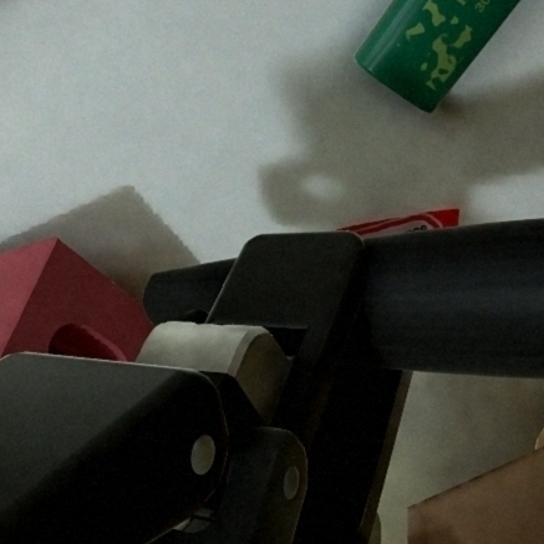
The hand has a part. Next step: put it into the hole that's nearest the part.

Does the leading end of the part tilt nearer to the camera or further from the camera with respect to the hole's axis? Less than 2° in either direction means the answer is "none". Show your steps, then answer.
Leading end at [164, 309]
50 mm back along its center line: [397, 304]
If it were straight, that would be at [379, 272]
The difference has a component of 16.2 px further from the camera
At about 2.68 px/mm, that's 16.2 / 2.68 = 6.0 mm
Its back end leans asin(6.0 / 50) = 7° that way, so its leading end points nearer to the camera
So: nearer

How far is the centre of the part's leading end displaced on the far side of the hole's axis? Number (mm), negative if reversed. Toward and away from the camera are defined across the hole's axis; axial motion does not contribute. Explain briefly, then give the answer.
Leading end at [164, 309], hole at [92, 365]
Gap along the axis ≈ 27.3 mm
Pushed straight in, it lands at [81, 323]
Its miss has a component of 5.1 px nearer to the camera
Scale that way ≈ 3.39 px/mm
Offset = 5.1 / 3.39 = 1.5 mm
So: -1.5

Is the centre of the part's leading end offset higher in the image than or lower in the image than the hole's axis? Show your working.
Leading end at [164, 309], hole at [92, 365]
Gap along the axis ≈ 27.3 mm
Pushed straight in, it lands at [81, 323]
Its miss has a component of 43.6 px toward the top of the picture
Scale that way ≈ 4.28 px/mm
Offset = 43.6 / 4.28 = 10.2 mm
So: higher

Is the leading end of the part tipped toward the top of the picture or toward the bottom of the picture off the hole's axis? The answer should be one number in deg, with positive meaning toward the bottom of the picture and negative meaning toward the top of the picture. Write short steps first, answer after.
Leading end at [164, 309]
50 mm back along its center line: [397, 304]
If it were straight, that would be at [379, 272]
The difference has a component of 33.3 px toward the bottom of the picture
At about 5.96 px/mm, that's 33.3 / 5.96 = 5.6 mm
Its back end leans asin(5.6 / 50) = 6° that way, so its leading end points toward the top of the picture
So: -6

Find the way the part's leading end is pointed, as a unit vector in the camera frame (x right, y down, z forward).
[-0.85, 0.03, 0.53]

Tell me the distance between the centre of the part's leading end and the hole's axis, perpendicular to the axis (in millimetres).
10.3 mm
